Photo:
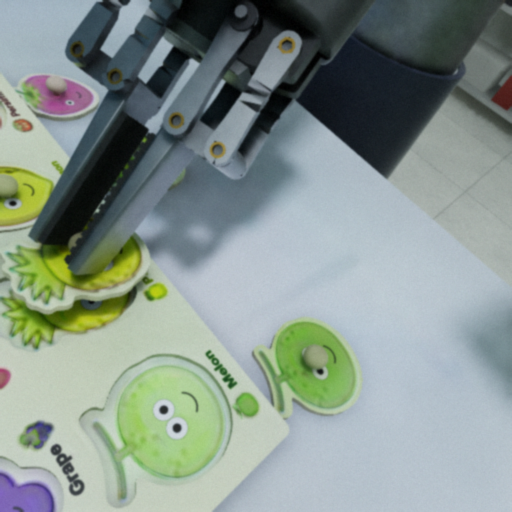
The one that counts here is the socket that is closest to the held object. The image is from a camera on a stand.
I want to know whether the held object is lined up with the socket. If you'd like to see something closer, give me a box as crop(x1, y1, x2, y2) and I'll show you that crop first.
crop(0, 180, 270, 450)
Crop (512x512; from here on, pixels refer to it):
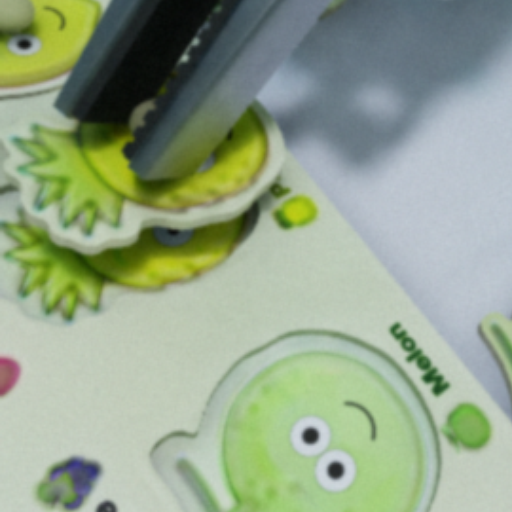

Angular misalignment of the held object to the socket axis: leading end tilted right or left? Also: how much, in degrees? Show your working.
Leading end at (152, 155)
10 mm back along its center line: (156, 127)
If it were straight, that would be at (152, 129)
The difference has a component of 3.6 px right
At about 4.66 px/mm, that's 3.6 / 4.66 = 0.8 mm
Its tail end leans asin(0.8 / 10) = 5° that way, so its leading end points left
Answer: Left, 5°

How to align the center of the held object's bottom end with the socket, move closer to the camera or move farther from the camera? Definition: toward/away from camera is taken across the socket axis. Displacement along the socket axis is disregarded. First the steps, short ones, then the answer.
Leading end at (152, 155), socket at (124, 211)
Gap along the axis ≈ 14.3 mm
Pushed straight in, it lands at (152, 189)
Its miss has a component of 21.6 px farther from the camera
Scale that way ≈ 3.33 px/mm
Offset = 21.6 / 3.33 = 6.5 mm
Answer: Closer

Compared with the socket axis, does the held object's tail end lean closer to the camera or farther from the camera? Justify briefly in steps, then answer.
If it were straight, the held object would be seen about 37° from end-on
It's seen about 41° from end-on
Its tail end leans 41 - 37 = 4° farther from the camera, so its leading end points closer to the camera
Answer: Farther
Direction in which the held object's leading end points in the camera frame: [-0.37, 0.66, 0.66]
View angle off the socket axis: 33°
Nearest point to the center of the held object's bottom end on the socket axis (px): (123, 178)
